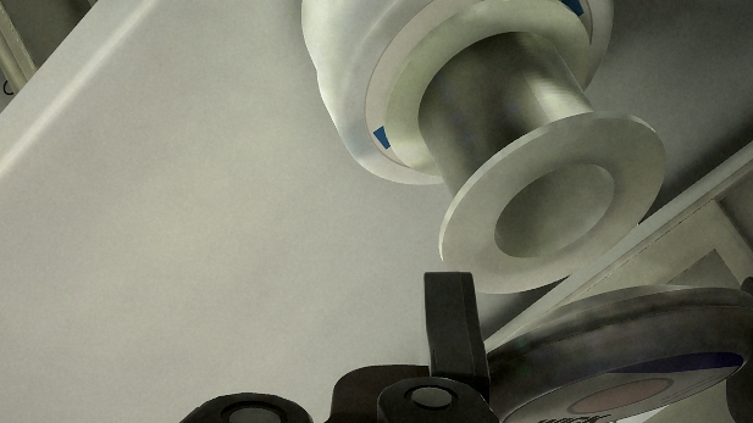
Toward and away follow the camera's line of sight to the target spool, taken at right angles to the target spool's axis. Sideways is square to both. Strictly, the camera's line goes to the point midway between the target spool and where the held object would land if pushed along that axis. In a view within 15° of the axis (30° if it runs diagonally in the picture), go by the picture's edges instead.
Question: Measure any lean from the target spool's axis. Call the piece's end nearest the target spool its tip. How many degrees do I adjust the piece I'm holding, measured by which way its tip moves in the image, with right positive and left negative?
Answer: -11°
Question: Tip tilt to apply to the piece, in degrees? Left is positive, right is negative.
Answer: +11°
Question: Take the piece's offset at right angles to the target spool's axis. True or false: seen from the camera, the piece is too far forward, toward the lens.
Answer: True
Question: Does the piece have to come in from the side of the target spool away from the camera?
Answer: No
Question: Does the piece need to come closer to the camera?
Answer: No.
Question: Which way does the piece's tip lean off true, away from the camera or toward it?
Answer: Toward
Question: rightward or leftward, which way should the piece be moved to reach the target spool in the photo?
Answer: rightward
